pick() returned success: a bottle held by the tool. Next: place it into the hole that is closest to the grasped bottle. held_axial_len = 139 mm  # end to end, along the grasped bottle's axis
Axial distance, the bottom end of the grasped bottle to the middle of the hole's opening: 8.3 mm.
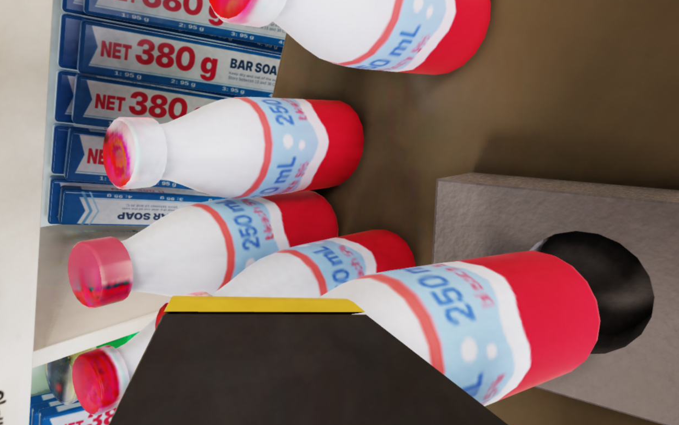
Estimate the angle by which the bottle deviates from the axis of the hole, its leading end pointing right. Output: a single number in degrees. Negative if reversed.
+16
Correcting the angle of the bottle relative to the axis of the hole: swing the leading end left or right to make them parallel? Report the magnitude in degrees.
16° left
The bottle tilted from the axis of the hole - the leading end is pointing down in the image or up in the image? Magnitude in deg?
3° down
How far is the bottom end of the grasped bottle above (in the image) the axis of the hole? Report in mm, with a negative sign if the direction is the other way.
-6.6
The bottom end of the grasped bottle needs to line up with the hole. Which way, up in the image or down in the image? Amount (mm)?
6.6 mm up
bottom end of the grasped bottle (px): (541, 310)
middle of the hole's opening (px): (579, 293)
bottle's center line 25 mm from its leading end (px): (500, 321)
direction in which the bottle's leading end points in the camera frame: [0.79, -0.04, 0.61]
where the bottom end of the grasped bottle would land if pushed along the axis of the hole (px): (548, 305)
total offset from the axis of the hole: 12.7 mm
